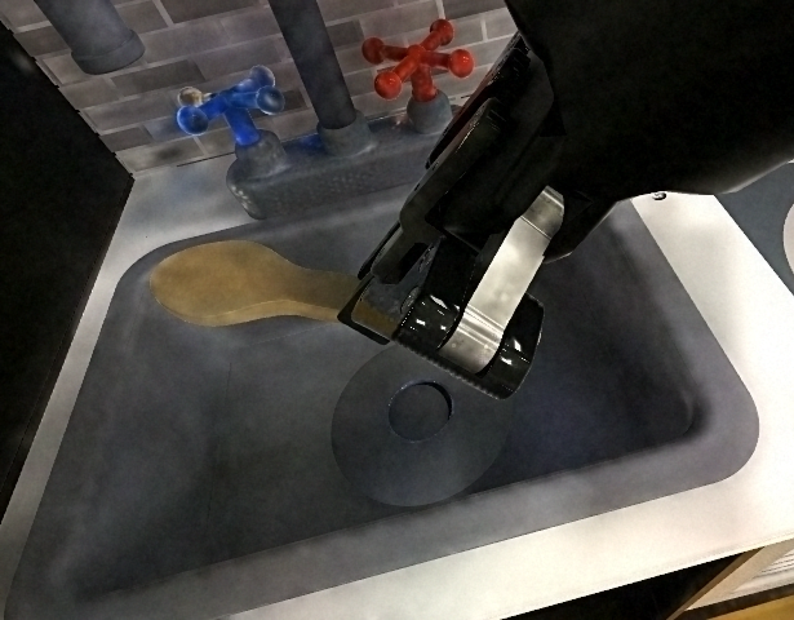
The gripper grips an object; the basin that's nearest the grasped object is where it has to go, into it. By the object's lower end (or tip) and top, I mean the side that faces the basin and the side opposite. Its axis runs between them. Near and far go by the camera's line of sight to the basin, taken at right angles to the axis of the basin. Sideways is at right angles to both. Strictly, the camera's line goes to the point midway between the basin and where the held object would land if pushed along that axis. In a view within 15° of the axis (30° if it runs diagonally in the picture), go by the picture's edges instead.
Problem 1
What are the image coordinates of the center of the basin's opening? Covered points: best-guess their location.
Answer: (375, 330)

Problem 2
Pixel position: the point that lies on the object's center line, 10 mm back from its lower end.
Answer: (332, 295)

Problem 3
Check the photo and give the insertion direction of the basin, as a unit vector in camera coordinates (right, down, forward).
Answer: [0.13, 0.61, 0.78]

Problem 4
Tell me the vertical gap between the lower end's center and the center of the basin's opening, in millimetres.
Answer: 15 mm

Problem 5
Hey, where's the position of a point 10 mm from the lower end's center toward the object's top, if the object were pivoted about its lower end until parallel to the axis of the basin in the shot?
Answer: (328, 295)

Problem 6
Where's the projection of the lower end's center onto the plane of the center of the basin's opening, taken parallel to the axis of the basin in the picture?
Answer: (351, 332)

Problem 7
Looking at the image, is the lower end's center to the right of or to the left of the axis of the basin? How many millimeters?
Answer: left, 9 mm

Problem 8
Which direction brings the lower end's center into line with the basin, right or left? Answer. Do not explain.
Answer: right

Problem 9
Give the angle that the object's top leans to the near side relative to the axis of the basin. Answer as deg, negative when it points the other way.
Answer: 4

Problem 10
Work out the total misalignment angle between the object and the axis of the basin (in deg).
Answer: 8°
